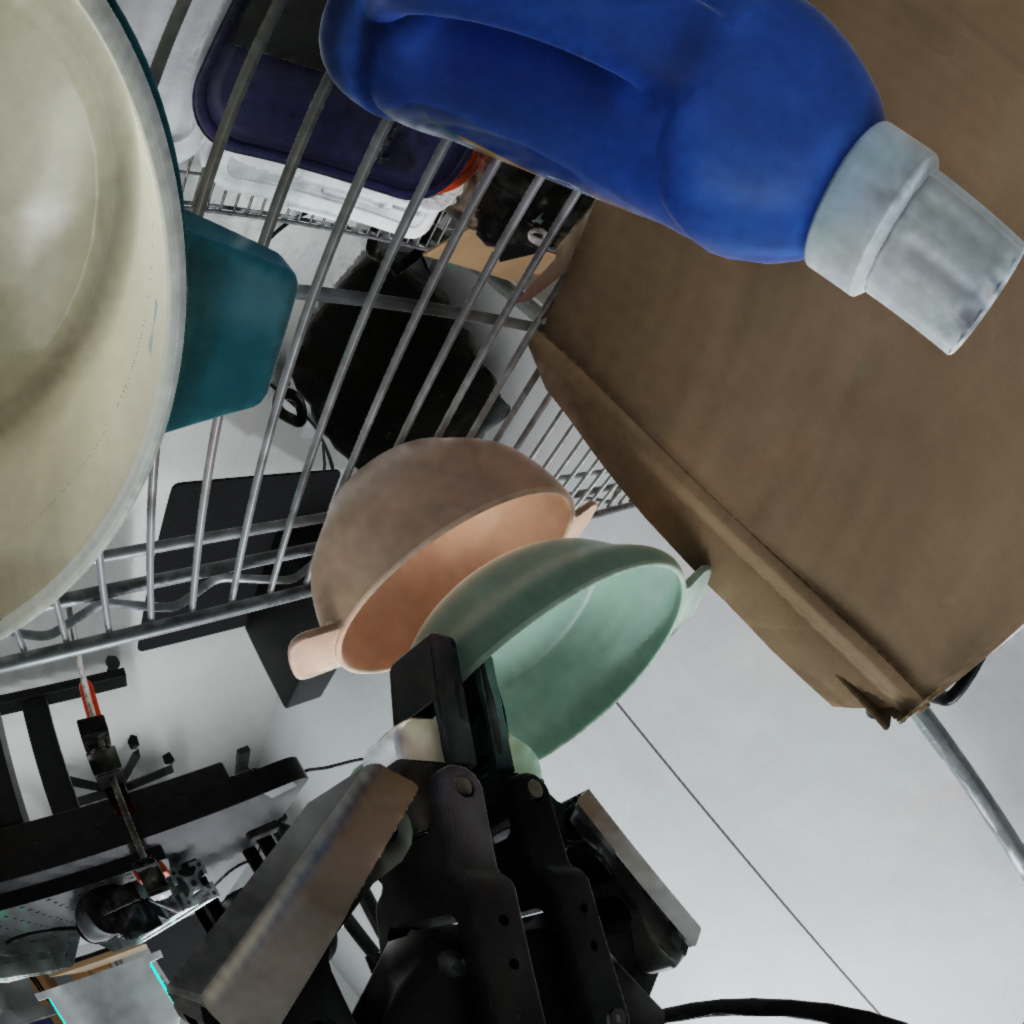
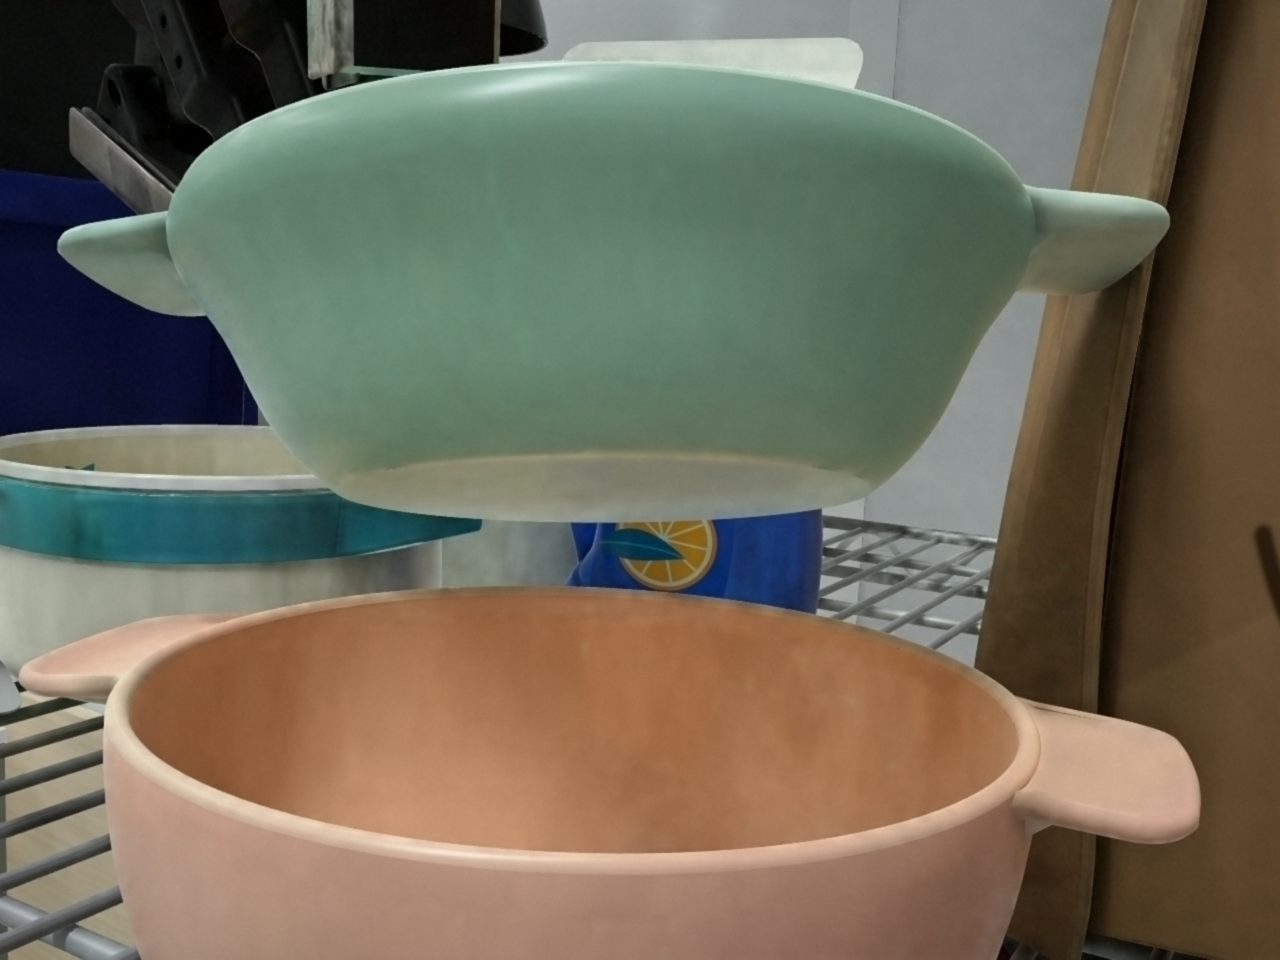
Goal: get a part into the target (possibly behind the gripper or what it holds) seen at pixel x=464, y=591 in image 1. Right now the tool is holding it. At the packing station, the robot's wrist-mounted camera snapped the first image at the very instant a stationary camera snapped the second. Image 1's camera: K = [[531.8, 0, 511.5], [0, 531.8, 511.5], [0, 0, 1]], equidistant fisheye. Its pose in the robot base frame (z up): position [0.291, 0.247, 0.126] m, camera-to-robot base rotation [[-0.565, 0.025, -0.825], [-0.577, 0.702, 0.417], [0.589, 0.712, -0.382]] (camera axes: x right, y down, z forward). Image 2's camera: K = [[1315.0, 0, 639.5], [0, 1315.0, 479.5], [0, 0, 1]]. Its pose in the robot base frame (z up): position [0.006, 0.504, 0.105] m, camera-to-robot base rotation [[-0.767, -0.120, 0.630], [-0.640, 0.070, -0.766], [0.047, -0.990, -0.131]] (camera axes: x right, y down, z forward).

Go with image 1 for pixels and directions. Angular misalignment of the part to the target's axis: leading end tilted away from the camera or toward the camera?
Away

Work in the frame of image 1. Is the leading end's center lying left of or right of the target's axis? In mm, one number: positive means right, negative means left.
5.1

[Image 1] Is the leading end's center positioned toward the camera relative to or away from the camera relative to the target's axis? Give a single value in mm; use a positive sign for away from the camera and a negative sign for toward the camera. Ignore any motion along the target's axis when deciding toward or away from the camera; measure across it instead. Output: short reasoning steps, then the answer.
Image 1: leading end at (502,621), target at (464,591)
Image 2: leading end at (605,496), target at (581,679)
Let g be the gap along the axis, d the offset away from image 1's camera, and s the offset to the right in image 1
s ≈ 5.1 mm
In image 1 it looks 17.9 mm out along the axis: 0.95 g + 0.32 d = 17.9
In image 2 it looks 26.1 mm out along the axis: 0.96 g - 0.27 d + 0.06 s = 26.1
Solving: g = 23.2 mm, d = -13.0 mm
Final answer: -13.0
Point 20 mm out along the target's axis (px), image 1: (491,628)
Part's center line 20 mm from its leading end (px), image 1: (532,658)
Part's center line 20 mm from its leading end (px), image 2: (605,359)
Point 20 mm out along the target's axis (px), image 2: (587,533)
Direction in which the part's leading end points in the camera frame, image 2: [0.00, 0.99, -0.14]
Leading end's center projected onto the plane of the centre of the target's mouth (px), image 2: (598,653)
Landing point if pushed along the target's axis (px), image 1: (468,575)

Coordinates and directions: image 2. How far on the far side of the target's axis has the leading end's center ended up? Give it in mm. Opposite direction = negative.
13.4
